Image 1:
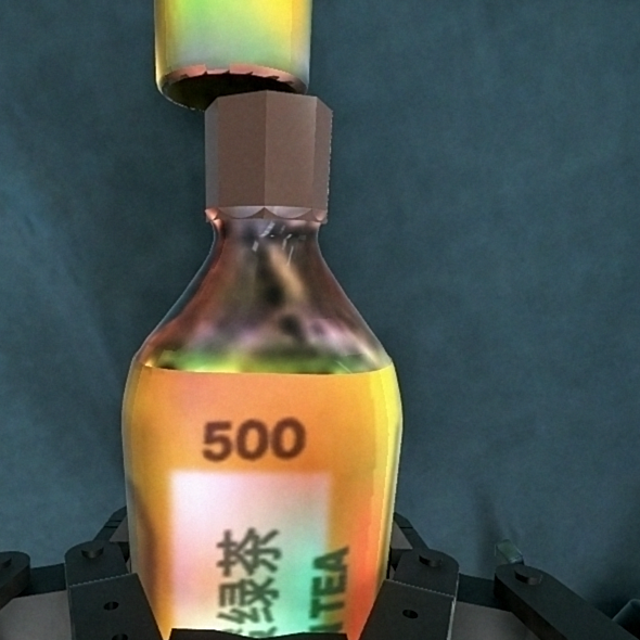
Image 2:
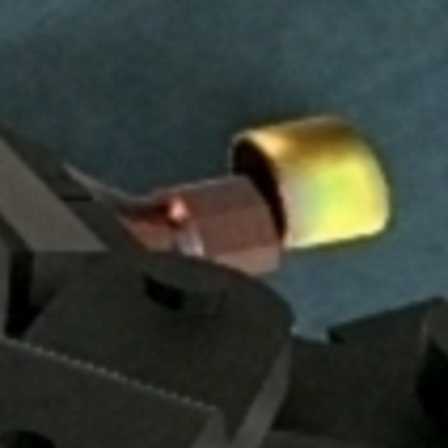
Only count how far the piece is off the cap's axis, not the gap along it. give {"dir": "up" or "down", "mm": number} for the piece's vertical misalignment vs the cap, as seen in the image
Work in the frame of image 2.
{"dir": "down", "mm": 8.0}
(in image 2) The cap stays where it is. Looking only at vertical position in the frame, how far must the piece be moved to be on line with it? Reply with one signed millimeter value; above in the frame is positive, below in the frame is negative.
+8.0 mm
